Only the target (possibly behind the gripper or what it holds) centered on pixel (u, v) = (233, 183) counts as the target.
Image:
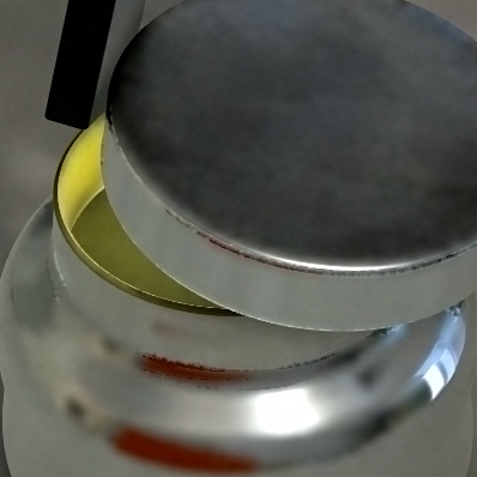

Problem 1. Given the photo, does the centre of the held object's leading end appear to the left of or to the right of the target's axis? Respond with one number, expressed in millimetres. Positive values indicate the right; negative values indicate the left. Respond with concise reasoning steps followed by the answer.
Leading end at [309, 172], target at [233, 183]
Gap along the axis ≈ 8.5 mm
Pushed straight on, it lands at [307, 213]
Its miss has a component of 74.8 px to the right
Scale that way ≈ 6.42 px/mm
Offset = 74.8 / 6.42 = 11.7 mm
Answer: +11.7
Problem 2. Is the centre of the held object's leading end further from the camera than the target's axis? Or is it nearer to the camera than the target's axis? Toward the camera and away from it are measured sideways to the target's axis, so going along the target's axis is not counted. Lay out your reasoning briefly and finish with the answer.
Leading end at [309, 172], target at [233, 183]
Gap along the axis ≈ 8.5 mm
Pushed straight on, it lands at [307, 213]
Its miss has a component of 29.0 px nearer to the camera
Scale that way ≈ 4.25 px/mm
Offset = 29.0 / 4.25 = 6.8 mm
Answer: Nearer
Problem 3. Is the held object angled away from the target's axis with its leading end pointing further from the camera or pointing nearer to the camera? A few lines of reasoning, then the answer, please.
Leading end at [309, 172]
10 mm back along its center line: [319, 125]
If it were straight, that would be at [310, 121]
The difference has a component of 2.5 px nearer to the camera
At about 4.28 px/mm, that's 2.5 / 4.28 = 0.6 mm
Its back end leans asin(0.6 / 10) = 3° that way, so its leading end points further from the camera
Answer: Further
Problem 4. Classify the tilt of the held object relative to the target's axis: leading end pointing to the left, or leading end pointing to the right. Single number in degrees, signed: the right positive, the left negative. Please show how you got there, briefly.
Leading end at [309, 172]
10 mm back along its center line: [319, 125]
If it were straight, that would be at [310, 121]
The difference has a component of 8.5 px to the right
At about 6.79 px/mm, that's 8.5 / 6.79 = 1.3 mm
Its back end leans asin(1.3 / 10) = 7° that way, so its leading end points to the left
Answer: -7
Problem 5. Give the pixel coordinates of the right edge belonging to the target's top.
[419, 186]
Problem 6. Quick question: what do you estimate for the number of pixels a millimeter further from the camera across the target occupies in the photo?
4.2
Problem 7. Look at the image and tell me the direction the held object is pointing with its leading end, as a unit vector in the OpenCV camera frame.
[-0.04, 0.71, 0.70]
